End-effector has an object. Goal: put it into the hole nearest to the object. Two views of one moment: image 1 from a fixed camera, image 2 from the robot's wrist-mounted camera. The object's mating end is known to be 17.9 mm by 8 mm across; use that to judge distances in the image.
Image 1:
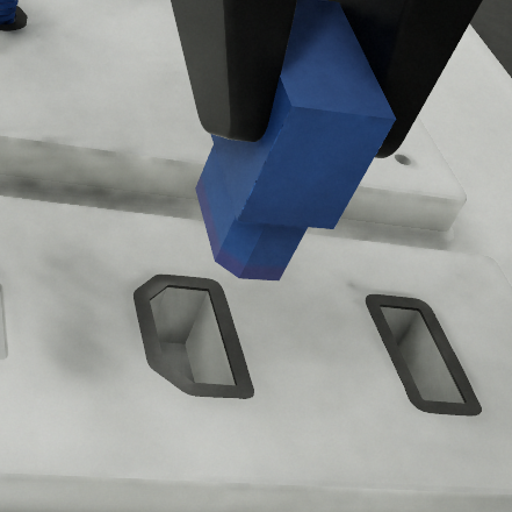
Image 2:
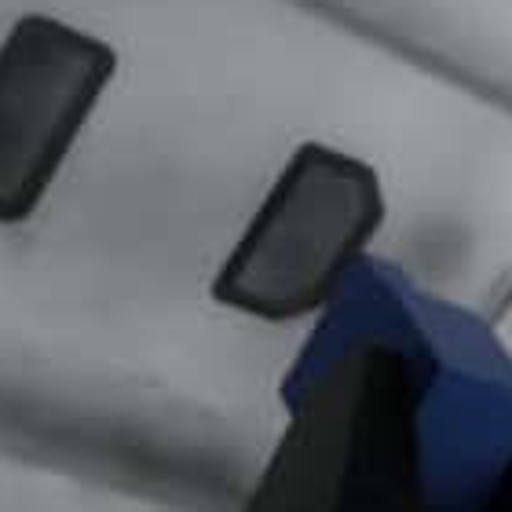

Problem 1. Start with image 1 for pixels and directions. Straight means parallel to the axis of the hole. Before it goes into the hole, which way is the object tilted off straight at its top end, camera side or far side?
Camera side
